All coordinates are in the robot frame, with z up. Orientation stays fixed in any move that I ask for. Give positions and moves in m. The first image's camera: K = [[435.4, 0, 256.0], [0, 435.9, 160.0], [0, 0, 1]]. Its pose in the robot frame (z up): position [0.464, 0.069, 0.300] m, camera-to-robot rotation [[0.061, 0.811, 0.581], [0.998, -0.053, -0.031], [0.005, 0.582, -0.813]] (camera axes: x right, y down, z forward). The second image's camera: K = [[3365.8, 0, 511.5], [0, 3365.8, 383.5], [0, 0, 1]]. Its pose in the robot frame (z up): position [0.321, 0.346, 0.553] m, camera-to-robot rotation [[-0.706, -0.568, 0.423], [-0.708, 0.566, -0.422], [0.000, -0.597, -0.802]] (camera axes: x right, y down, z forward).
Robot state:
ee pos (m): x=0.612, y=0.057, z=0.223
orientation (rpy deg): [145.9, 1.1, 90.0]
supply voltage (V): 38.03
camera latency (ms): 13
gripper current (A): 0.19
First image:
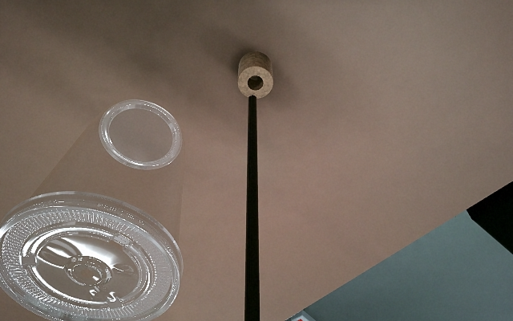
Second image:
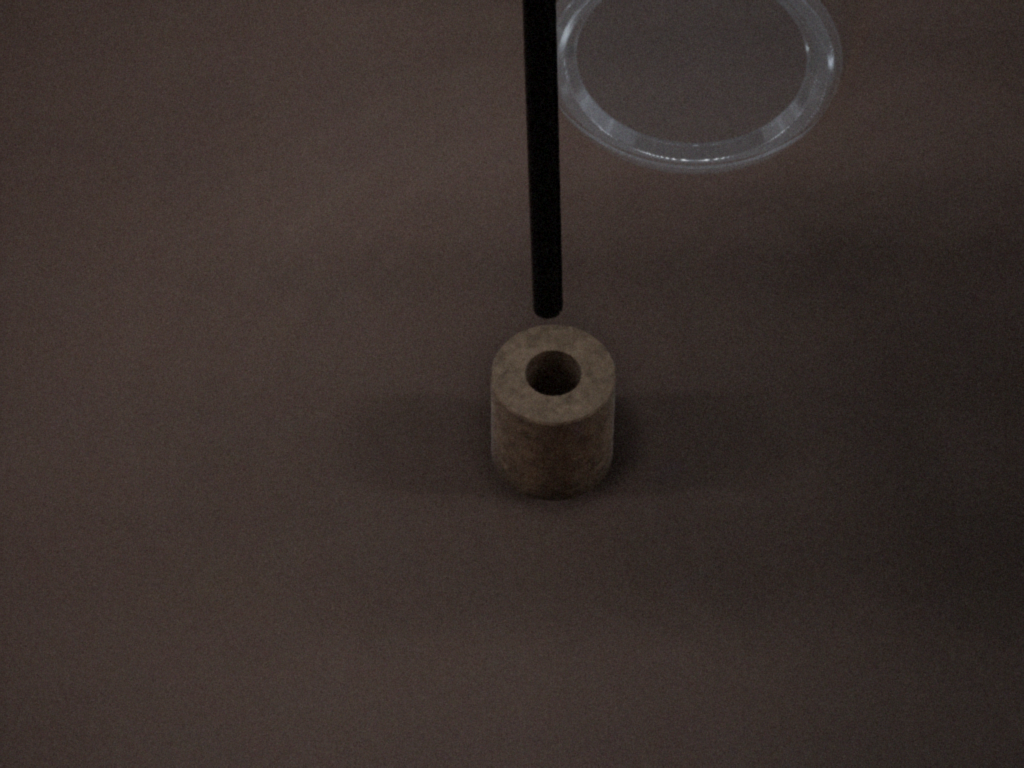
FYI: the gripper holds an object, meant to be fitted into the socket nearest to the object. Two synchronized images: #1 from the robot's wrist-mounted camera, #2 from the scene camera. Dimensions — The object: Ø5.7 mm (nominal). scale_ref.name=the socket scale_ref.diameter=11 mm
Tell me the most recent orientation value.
[145.9, 1.1, 90.0]

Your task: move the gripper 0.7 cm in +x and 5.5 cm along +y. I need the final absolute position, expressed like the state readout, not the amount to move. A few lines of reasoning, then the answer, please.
Now at x=0.612, y=0.057, z=0.223
Move by x=0.007, y=0.055, z=0.000
x: 0.612 + 0.007 = 0.619
y: 0.057 + 0.055 = 0.112
z: 0.223 + 0.000 = 0.223
=> x=0.619, y=0.112, z=0.223

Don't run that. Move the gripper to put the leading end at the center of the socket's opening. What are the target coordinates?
x=0.608, y=0.059, z=0.208
